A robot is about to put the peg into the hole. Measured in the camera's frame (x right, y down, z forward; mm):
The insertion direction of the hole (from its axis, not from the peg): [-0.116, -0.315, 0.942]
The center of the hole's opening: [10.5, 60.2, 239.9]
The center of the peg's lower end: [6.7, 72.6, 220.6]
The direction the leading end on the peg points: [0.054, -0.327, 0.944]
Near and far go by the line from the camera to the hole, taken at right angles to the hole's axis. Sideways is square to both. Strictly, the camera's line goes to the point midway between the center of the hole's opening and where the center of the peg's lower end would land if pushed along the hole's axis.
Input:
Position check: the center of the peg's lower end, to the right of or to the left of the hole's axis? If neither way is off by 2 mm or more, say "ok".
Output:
Left

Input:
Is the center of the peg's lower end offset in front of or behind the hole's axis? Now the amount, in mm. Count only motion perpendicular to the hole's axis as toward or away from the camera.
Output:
Behind, 4.1 mm

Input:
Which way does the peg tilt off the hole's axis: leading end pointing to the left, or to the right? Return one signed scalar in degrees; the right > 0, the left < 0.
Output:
+10
